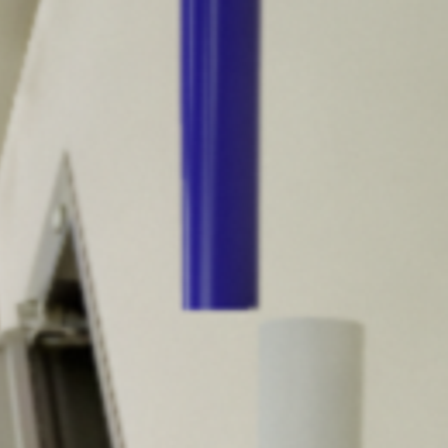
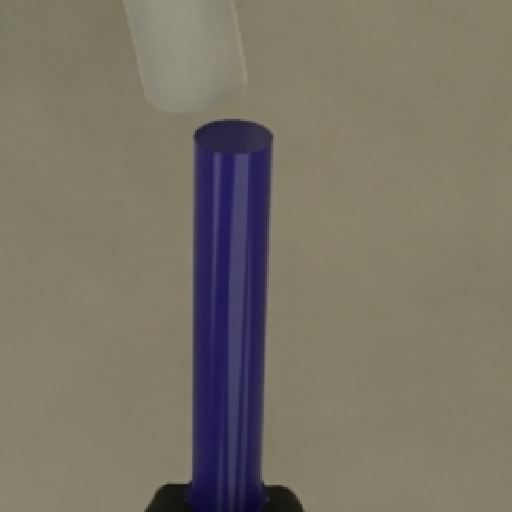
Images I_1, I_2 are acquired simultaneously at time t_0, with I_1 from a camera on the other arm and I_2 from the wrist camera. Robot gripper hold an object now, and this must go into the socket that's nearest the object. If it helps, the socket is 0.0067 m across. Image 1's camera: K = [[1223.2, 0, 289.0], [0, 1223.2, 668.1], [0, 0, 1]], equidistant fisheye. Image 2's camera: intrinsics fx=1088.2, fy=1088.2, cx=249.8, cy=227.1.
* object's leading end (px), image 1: [221, 309]
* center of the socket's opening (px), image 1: [312, 325]
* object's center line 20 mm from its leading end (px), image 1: [220, 55]
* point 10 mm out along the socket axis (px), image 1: [314, 201]
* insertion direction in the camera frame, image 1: [-0.02, 0.99, 0.12]
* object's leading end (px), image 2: [233, 136]
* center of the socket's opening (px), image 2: [196, 86]
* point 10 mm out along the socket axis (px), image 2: [217, 190]
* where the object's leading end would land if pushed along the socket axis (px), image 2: [231, 122]
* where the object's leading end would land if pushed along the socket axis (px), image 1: [220, 324]
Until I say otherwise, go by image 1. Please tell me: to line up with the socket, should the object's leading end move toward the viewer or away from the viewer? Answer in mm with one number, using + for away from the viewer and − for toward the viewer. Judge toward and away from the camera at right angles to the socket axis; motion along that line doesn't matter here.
0
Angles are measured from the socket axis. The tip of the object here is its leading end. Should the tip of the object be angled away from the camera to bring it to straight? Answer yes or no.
no
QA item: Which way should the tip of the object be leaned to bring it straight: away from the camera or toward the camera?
The tip should be leaned 11.3° toward the camera.
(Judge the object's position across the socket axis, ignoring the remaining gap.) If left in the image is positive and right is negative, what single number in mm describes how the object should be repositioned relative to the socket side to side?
-7 mm
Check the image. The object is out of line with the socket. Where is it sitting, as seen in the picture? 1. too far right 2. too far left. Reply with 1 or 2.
2
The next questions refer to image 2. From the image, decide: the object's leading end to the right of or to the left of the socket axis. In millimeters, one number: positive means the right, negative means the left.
+2
